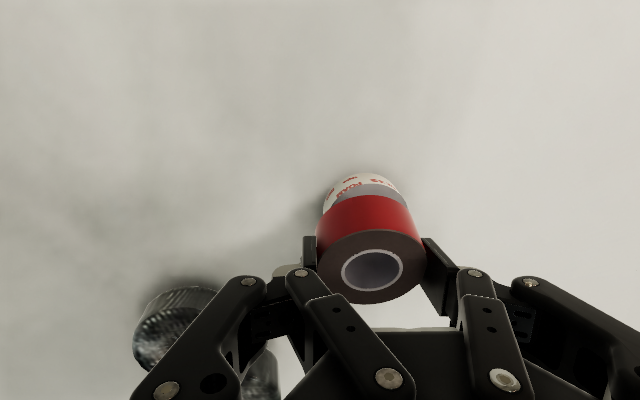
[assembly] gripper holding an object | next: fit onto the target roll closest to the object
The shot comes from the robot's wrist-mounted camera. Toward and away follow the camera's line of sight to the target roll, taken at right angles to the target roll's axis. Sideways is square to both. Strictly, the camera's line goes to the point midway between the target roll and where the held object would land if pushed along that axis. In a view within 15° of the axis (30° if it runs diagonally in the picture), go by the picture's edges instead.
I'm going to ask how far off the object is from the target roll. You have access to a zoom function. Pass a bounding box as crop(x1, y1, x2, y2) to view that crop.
crop(260, 130, 430, 300)
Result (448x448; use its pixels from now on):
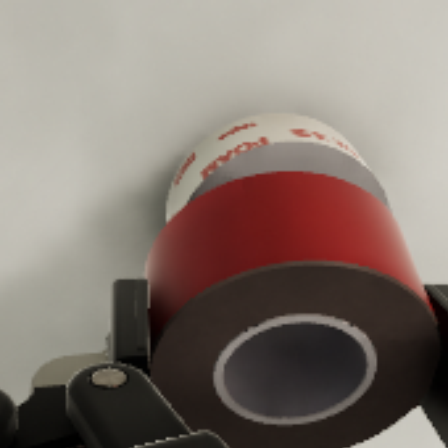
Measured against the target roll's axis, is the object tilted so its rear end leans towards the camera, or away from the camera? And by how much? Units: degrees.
away, 10.0 deg
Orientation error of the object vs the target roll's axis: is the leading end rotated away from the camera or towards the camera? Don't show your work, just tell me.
towards
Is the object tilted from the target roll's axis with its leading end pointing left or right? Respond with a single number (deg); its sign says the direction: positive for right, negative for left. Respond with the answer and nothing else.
7.6
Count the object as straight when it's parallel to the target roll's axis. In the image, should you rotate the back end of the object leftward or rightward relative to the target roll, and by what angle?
Rightward, 7.6°
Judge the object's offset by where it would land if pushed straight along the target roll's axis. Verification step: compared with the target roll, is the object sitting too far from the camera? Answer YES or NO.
YES
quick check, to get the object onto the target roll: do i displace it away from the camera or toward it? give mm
toward the camera, 2.4 mm
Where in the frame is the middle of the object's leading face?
(276, 275)
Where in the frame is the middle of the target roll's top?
(284, 243)
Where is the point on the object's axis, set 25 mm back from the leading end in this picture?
(295, 371)
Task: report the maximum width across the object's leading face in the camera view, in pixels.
264 px
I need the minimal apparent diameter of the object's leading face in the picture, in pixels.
190 px
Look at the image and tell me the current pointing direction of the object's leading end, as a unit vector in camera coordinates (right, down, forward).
[-0.04, -0.60, 0.80]
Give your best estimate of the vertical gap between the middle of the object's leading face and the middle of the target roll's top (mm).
6.1 mm
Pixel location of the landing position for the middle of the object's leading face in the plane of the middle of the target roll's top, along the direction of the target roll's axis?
(270, 260)
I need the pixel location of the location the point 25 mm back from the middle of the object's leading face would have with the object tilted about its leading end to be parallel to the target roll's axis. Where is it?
(306, 348)
